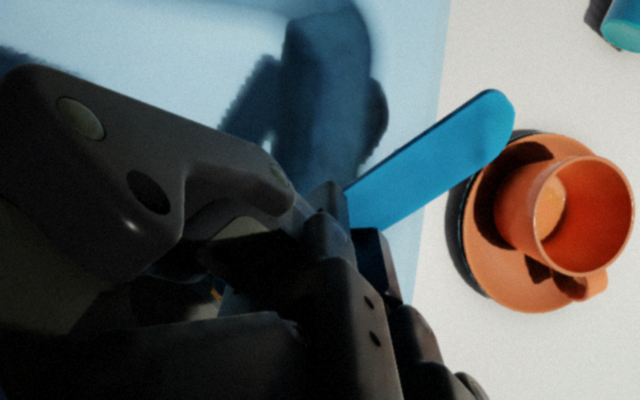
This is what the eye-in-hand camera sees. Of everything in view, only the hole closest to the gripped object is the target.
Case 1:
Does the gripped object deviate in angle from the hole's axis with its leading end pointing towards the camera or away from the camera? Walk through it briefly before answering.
If it were straight, the gripped object would be seen about 54° from end-on
It's seen about 50° from end-on
Its tail end leans 54 - 50 = 4° towards the camera, so its leading end points away from the camera
Answer: away
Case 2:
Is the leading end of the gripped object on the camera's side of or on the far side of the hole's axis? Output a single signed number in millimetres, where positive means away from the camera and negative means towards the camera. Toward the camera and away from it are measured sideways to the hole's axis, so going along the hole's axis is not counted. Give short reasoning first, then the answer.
Leading end at (224, 295), hole at (232, 305)
Gap along the axis ≈ 1.7 mm
Pushed straight in, it lands at (221, 298)
Its miss has a component of 4.3 px towards the camera
Scale that way ≈ 1.86 px/mm
Offset = 4.3 / 1.86 = 2.3 mm
Answer: -2.3
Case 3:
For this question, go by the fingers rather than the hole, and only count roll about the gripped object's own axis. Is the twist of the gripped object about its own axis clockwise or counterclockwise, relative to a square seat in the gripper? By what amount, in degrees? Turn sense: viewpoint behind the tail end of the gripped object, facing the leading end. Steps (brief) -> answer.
Across its leading end, its midline runs from (211, 286) to (237, 305)
Square in the fingers, that would run from (212, 284) to (236, 307)
So it's rolled about 9° counterclockwise
Answer: counterclockwise, 9°
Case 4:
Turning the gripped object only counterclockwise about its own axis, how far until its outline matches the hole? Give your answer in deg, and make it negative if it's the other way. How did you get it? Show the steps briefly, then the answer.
Across its leading end, its midline runs from (211, 286) to (237, 305)
Matched to the hole, that would run from (212, 284) to (236, 306)
So it's rolled about 7° counterclockwise
Answer: -7
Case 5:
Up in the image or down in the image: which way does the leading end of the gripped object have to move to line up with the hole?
down
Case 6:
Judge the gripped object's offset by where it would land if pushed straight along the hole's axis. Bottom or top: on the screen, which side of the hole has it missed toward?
top
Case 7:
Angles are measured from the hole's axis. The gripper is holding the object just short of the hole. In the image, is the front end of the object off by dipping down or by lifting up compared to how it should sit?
up
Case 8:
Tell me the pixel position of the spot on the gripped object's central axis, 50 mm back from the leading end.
(341, 218)
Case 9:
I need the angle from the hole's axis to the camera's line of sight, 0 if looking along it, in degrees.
54°
